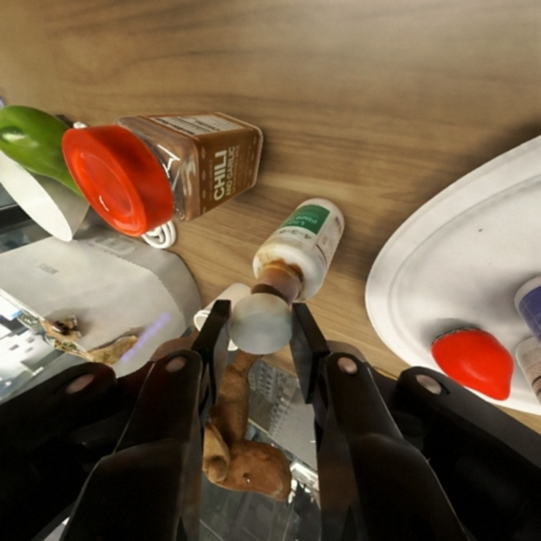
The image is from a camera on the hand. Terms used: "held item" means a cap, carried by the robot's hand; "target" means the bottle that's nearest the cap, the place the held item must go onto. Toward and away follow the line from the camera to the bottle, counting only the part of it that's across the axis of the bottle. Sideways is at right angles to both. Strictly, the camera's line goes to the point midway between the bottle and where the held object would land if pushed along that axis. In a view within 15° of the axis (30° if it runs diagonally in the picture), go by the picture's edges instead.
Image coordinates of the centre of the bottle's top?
(269, 299)

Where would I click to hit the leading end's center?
(261, 315)

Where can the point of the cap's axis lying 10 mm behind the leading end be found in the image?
(261, 332)

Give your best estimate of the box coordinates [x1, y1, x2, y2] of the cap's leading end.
[231, 292, 290, 334]

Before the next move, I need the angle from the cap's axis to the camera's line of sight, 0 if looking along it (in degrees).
46

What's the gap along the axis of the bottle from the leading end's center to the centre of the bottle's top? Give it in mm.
11.5 mm

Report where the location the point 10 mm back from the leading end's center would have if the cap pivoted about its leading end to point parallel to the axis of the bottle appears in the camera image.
(250, 332)

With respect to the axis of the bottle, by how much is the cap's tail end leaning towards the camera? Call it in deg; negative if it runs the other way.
18

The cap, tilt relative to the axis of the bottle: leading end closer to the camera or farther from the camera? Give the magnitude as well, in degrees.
18 degrees farther

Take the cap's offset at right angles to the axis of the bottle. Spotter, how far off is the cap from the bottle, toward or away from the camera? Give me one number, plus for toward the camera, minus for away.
+1.9 mm

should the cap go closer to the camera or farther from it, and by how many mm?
farther from the camera, 1.9 mm

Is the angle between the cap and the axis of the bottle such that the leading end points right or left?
left

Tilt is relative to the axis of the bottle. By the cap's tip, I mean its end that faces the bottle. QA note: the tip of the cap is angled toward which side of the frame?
Left

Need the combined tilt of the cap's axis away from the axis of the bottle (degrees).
29
